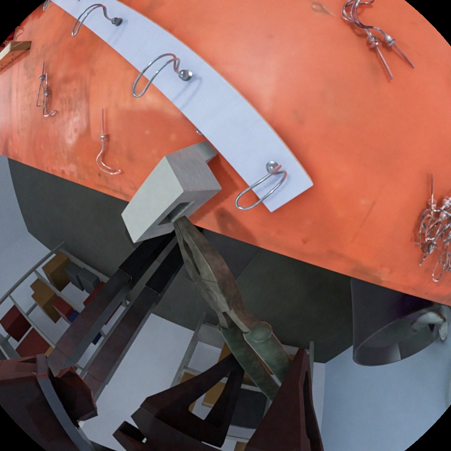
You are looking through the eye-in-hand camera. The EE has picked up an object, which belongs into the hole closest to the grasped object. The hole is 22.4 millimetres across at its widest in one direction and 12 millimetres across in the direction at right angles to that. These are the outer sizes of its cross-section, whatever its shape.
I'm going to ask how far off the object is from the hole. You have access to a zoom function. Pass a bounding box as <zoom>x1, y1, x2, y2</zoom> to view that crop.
<zoom>120, 170, 270, 320</zoom>
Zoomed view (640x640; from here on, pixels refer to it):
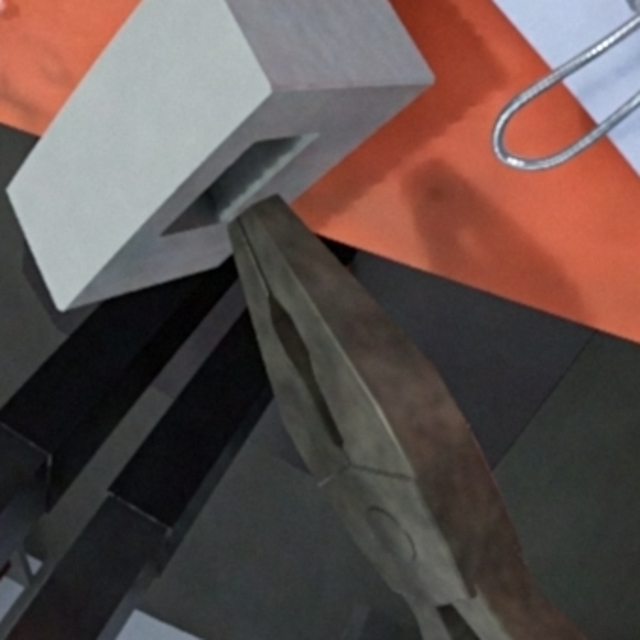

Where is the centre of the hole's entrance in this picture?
(236, 186)

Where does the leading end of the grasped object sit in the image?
(250, 208)

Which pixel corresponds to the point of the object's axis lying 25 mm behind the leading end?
(346, 385)

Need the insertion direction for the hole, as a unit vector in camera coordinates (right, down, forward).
[-0.50, -0.86, 0.12]

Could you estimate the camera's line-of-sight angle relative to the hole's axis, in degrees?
73.1

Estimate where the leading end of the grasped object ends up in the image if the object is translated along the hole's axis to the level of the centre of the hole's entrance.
(238, 185)

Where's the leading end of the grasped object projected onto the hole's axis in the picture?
(248, 209)

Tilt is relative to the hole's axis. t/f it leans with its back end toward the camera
false

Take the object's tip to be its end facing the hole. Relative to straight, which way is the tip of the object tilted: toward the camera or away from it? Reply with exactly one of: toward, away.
toward

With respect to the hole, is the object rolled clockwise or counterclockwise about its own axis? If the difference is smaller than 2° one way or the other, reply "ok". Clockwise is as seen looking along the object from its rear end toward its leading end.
Counterclockwise

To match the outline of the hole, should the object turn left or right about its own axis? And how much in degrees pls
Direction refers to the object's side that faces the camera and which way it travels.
18.3° right

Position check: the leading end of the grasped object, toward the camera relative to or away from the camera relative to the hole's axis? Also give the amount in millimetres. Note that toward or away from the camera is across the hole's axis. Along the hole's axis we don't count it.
0.2 mm away
